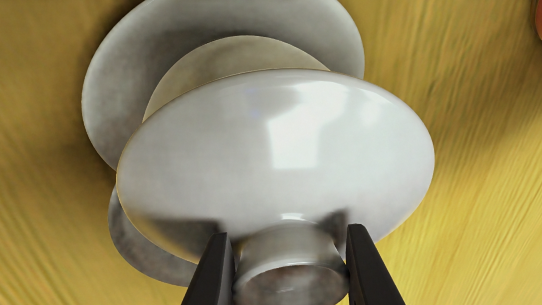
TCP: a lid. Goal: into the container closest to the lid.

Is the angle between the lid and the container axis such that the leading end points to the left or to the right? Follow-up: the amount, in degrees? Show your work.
Leading end at [280, 186]
20 mm back along its center line: [288, 257]
If it were straight, that would be at [308, 252]
The difference has a component of 20.6 px to the left
At about 4.57 px/mm, that's 20.6 / 4.57 = 4.5 mm
Its back end leans asin(4.5 / 20) = 13° that way, so its leading end points to the right
Final answer: 13° right

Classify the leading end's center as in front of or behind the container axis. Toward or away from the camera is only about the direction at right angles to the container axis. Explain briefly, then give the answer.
Leading end at [280, 186], container at [272, 200]
Gap along the axis ≈ 11.4 mm
Pushed straight in, it lands at [266, 153]
Its miss has a component of 46.0 px toward the viewer
Scale that way ≈ 2.32 px/mm
Offset = 46.0 / 2.32 = 19.8 mm
Final answer: In front

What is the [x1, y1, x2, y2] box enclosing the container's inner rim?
[121, 85, 405, 284]

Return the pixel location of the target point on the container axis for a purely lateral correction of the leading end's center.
[285, 232]
